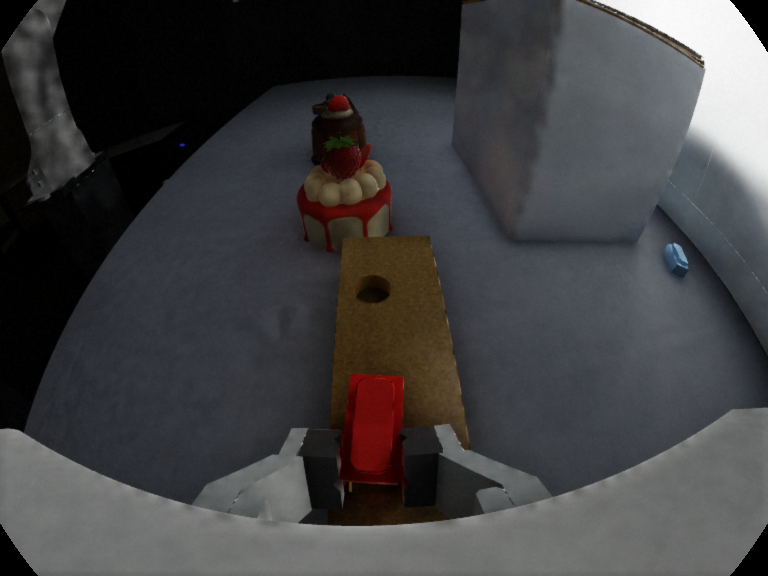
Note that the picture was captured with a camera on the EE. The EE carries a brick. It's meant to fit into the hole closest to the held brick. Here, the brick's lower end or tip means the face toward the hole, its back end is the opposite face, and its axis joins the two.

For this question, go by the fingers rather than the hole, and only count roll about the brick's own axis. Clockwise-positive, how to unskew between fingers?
-5.6°
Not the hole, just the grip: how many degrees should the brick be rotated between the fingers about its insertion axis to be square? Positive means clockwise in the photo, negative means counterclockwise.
-5.6°
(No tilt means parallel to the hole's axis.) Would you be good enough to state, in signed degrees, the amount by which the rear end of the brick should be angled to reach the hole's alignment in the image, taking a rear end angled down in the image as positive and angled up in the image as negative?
-4.2°
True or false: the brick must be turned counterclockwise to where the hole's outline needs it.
True
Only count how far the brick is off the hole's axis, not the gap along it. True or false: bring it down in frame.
True
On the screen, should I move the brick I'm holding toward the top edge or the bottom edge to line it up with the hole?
bottom
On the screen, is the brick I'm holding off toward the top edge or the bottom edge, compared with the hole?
top
